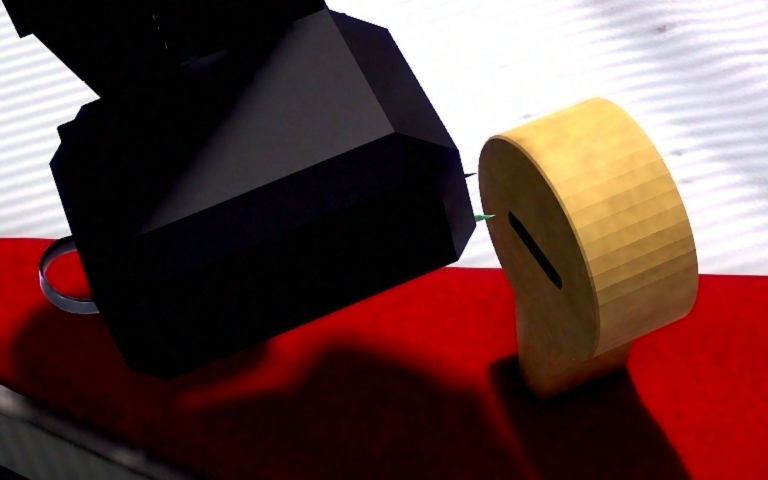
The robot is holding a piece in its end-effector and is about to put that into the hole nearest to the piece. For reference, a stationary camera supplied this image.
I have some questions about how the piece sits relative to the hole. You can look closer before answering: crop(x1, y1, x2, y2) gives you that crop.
crop(360, 80, 670, 390)
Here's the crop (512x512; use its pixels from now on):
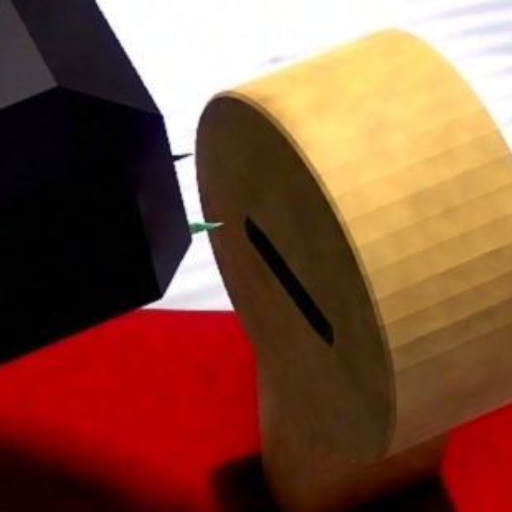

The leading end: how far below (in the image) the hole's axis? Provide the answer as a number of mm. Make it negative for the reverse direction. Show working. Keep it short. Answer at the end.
Leading end at [212, 187], hole at [288, 280]
Gap along the axis ≈ 1.9 mm
Pushed straight in, it lands at [224, 182]
Its miss has a component of 115.2 px toward the top of the picture
Scale that way ≈ 6.96 px/mm
Offset = 115.2 / 6.96 = 16.6 mm
Final answer: -16.6

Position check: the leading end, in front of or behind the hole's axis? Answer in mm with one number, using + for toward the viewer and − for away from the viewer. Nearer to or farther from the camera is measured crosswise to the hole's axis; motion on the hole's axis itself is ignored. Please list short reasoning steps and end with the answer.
Leading end at [212, 187], hole at [288, 280]
Gap along the axis ≈ 1.9 mm
Pushed straight in, it lands at [224, 182]
Its miss has a component of 21.8 px away from the viewer
Scale that way ≈ 2.3 px/mm
Offset = 21.8 / 2.3 = 9.5 mm
Final answer: -9.5

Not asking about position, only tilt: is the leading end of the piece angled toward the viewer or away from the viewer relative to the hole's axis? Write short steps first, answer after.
Leading end at [212, 187]
10 mm back along its center line: [148, 199]
If it were straight, that would be at [151, 211]
The difference has a component of 0.8 px toward the viewer
At about 2.08 px/mm, that's 0.8 / 2.08 = 0.4 mm
Its rear end leans asin(0.4 / 10) = 2° that way, so its leading end points away from the viewer
Final answer: Away

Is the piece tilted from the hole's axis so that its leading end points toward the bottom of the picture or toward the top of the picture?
Down

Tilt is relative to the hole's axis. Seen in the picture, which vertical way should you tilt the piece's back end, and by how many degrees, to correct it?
Down, 10°

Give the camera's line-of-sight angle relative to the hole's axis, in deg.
71

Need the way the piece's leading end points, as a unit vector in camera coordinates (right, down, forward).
[0.94, -0.19, 0.29]
